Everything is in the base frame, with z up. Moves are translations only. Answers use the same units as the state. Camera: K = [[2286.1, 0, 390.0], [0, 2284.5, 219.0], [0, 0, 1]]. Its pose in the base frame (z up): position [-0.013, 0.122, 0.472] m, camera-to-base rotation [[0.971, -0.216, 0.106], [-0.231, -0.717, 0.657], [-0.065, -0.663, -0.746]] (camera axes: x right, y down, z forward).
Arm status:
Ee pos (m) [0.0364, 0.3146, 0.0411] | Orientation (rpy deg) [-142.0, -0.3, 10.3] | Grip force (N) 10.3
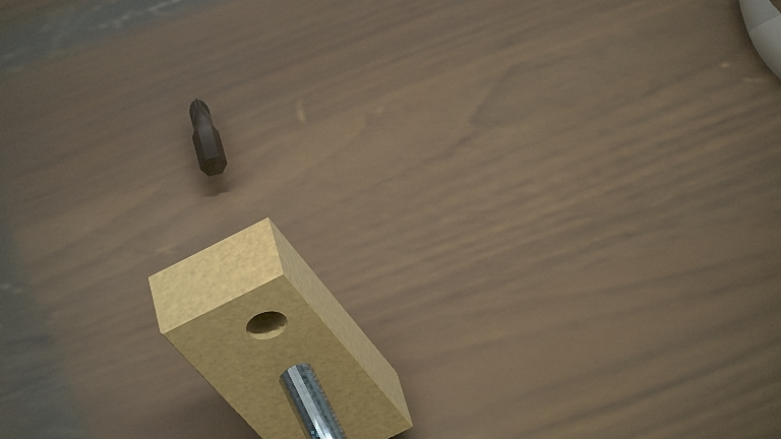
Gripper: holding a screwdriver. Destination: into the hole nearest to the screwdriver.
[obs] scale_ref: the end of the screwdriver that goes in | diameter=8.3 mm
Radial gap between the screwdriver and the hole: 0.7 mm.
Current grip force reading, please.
10.3 N

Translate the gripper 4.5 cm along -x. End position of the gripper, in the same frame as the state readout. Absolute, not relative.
[-0.0086, 0.3146, 0.0411]
